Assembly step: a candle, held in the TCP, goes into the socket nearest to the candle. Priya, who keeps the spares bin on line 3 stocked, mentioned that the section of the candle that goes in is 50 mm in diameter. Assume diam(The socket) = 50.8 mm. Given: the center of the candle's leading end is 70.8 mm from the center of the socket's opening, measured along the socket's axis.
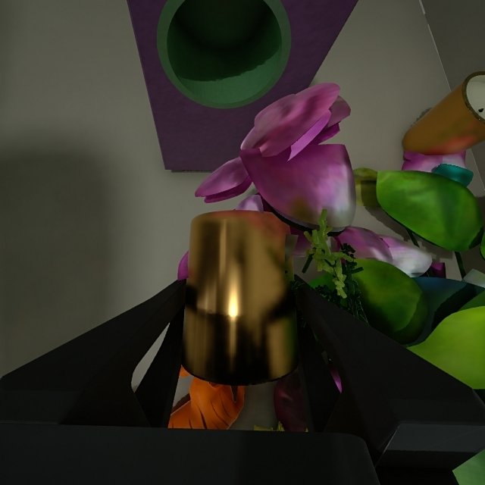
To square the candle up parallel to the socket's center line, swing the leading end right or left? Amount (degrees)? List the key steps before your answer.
Leading end at (240, 220)
50 mm back along its center line: (240, 326)
If it were straight, that would be at (251, 329)
The difference has a component of 10.8 px left
At about 2.22 px/mm, that's 10.8 / 2.22 = 4.9 mm
Its rear end leans asin(4.9 / 50) = 6° that way, so its leading end points right
Final answer: 6 deg left

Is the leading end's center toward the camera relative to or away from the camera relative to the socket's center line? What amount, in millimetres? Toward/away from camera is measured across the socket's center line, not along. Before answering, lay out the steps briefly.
Leading end at (240, 220), socket at (225, 58)
Gap along the axis ≈ 70.8 mm
Pushed straight in, it lands at (228, 94)
Its miss has a component of 35.6 px away from the camera
Scale that way ≈ 1.84 px/mm
Offset = 35.6 / 1.84 = 19.3 mm
Final answer: 19.3 mm away

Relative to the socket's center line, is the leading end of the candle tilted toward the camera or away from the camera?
toward

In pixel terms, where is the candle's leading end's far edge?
(241, 227)

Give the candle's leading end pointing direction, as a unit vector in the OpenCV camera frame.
[0.00, -1.00, 0.09]
